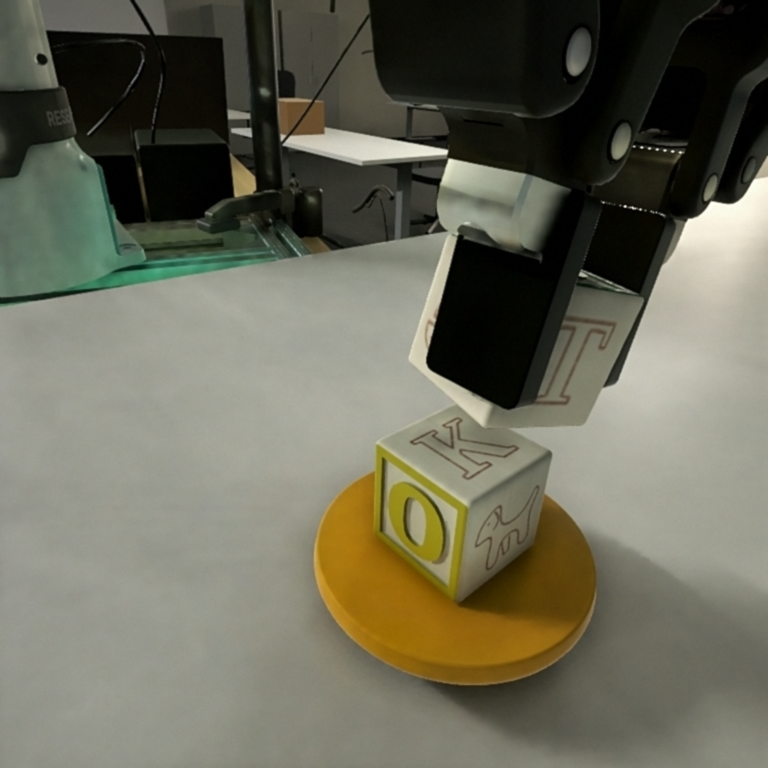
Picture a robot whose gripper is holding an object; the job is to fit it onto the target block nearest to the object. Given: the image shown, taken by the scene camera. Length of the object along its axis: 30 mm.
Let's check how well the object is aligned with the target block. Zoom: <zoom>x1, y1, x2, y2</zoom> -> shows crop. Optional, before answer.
<zoom>310, 240, 710, 640</zoom>
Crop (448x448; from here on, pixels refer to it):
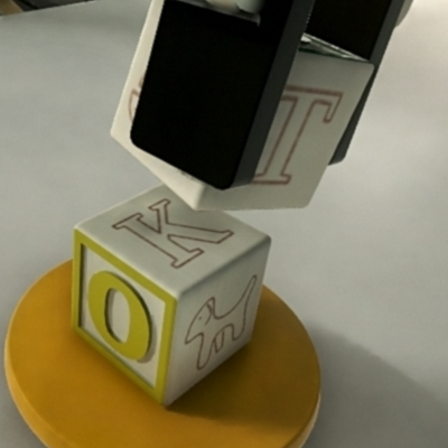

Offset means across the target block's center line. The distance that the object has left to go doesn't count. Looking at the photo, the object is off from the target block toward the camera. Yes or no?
No

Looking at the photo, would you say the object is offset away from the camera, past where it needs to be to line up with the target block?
Yes

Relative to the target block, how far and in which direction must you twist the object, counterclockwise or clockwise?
Twist it 13° counterclockwise.

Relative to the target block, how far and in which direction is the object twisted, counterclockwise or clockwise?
It's twisted 13° clockwise.

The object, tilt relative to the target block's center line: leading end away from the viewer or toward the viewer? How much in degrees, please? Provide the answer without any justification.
toward, 8°

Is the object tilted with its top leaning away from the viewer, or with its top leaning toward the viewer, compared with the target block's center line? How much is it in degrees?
away, 8°

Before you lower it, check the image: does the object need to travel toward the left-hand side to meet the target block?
Yes

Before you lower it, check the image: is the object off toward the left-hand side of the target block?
No
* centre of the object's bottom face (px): (205, 172)
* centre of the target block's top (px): (172, 229)
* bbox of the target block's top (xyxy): [70, 177, 275, 299]
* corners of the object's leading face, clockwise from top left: (106, 135), (213, 141), (309, 210), (194, 214)
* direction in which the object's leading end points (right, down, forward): [-0.27, 0.88, 0.39]
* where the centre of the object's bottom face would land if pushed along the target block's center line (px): (197, 228)
